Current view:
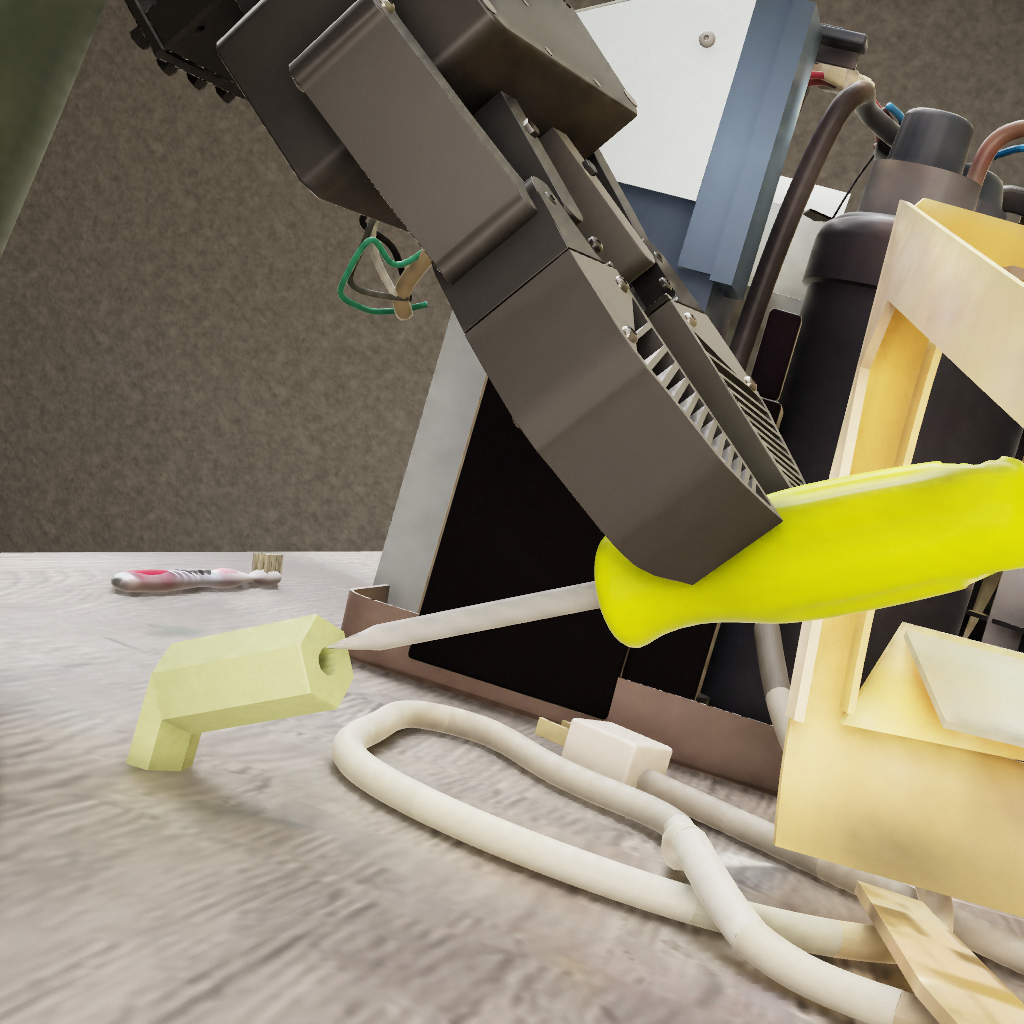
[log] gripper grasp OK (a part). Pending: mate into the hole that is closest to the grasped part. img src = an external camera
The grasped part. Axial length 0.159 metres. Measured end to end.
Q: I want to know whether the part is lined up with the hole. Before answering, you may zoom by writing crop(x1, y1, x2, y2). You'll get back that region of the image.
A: crop(290, 580, 430, 720)
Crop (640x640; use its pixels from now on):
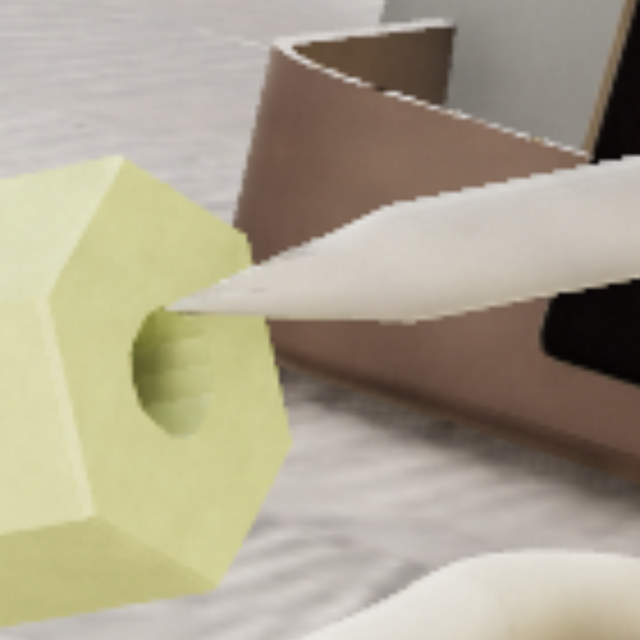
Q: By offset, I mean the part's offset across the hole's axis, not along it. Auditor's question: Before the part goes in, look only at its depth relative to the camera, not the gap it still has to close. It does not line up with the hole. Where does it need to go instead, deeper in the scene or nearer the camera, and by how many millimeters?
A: Nearer the camera, 0.7 mm
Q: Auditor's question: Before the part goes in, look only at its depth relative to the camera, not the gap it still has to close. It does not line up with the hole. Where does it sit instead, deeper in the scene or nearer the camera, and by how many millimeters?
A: Deeper in the scene, 0.7 mm
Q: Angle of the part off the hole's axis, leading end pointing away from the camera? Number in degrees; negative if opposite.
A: 0
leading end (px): (194, 304)
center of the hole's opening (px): (172, 372)
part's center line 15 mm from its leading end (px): (452, 252)
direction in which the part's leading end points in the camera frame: [-0.88, 0.20, 0.43]
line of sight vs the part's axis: 58°
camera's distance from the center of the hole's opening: 39.5 cm
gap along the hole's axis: 1.5 mm
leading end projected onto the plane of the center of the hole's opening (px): (169, 309)
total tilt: 0°
